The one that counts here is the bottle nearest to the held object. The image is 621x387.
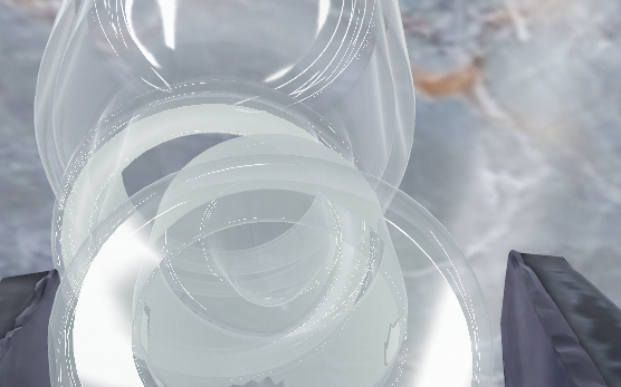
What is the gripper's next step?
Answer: Move the held object 5 mm left and 5 mm away from the camera. Then push it straight in.

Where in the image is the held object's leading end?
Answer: (269,238)

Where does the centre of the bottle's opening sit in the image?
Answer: (216,245)

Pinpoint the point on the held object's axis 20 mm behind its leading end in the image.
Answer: (270,347)

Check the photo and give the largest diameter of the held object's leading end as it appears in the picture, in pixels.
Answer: 233 px

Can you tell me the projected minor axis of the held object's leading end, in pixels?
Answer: 205 px

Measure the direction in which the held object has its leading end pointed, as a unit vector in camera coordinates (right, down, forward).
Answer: [0.01, -0.43, 0.91]

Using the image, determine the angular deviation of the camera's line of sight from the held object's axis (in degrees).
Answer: 28 deg

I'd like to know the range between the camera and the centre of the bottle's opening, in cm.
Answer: 17.4 cm

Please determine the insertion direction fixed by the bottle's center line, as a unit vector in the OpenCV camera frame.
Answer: [0.01, -0.42, 0.91]

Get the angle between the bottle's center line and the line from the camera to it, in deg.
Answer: 28 deg

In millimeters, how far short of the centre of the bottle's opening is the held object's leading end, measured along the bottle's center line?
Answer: 8 mm

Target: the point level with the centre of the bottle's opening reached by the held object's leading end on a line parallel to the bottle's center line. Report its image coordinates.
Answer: (270,200)

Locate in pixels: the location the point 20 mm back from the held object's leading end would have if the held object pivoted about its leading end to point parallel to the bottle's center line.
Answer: (268,346)
